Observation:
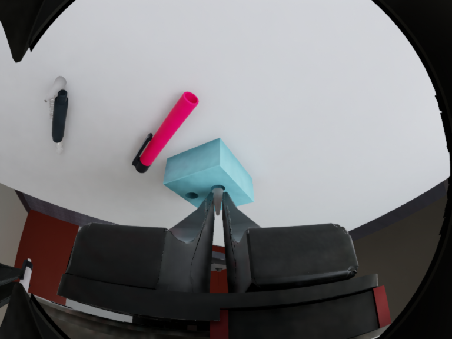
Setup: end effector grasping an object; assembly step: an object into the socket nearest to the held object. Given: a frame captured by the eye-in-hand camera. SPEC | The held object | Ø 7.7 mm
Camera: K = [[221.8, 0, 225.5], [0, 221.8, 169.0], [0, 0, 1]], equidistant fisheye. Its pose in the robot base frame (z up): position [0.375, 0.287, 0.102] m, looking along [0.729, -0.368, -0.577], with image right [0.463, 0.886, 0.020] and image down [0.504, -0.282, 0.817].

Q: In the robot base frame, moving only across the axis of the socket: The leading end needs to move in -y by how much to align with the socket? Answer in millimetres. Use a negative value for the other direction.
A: -0.1
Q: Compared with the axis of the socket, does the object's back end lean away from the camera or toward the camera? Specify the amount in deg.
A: Toward, 3°
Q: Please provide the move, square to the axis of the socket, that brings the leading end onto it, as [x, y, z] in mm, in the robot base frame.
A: [0.0, 0.1, 0.0]
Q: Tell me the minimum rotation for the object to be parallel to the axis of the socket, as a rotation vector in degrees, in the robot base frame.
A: [1, 2, 0]
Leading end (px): (217, 190)
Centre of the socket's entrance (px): (218, 188)
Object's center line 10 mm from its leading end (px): (217, 203)
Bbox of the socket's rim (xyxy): [211, 184, 225, 191]
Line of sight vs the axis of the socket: 60°
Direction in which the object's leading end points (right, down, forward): [-0.02, -0.79, 0.62]
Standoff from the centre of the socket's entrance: 1.9 mm
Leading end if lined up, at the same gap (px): (218, 190)
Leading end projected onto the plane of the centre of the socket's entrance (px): (217, 188)
